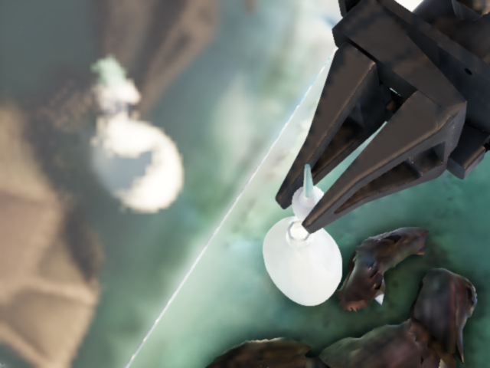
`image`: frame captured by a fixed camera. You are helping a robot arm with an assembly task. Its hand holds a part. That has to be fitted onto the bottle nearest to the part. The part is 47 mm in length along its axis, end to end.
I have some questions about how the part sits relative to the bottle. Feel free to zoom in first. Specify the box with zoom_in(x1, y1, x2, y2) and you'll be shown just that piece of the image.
zoom_in(250, 170, 360, 280)
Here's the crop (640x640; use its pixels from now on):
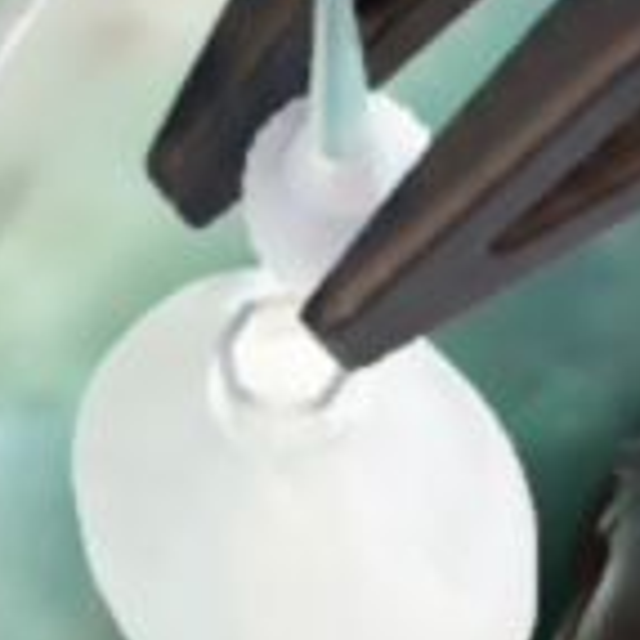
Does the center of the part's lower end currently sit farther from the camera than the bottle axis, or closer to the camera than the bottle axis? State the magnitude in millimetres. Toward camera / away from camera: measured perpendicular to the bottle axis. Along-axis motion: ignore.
Farther, 6.5 mm
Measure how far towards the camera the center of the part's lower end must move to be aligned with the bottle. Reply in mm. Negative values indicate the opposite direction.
6.5
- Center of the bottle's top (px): [285, 355]
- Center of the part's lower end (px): [344, 220]
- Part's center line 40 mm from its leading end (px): [335, 17]
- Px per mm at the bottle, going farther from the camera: 10.8
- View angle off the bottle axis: 20.3 degrees
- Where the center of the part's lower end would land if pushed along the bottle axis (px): [347, 281]
